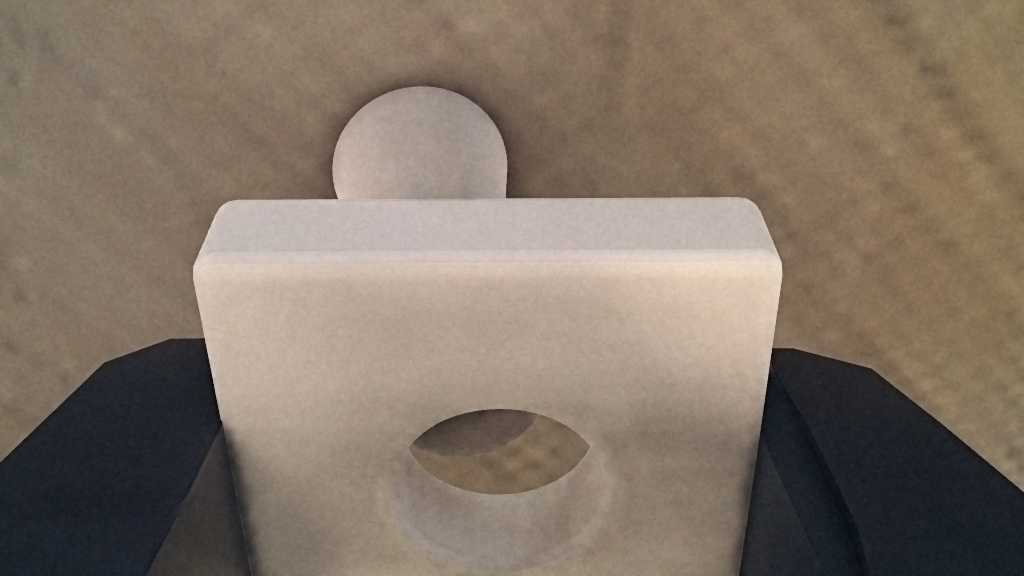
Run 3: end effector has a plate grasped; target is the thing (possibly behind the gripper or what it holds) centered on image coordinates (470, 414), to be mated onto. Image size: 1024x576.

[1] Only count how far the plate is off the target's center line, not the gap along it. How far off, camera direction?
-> 3.3 mm too close to the camera.

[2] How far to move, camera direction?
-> 3.3 mm away from the camera.

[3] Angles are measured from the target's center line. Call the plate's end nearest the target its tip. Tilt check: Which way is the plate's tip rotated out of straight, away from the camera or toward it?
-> The tip is rotated 2.7° toward the camera.

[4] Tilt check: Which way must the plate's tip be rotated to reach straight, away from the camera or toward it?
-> The tip must be rotated 2.7° away from the camera.

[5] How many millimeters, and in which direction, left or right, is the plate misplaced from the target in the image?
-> 2.2 mm, right

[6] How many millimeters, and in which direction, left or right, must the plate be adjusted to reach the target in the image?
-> 2.2 mm, left

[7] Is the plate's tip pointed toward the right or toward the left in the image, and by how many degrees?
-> Toward the right, 8.4°

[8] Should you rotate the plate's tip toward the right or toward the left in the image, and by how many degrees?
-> Toward the left, 8.4°
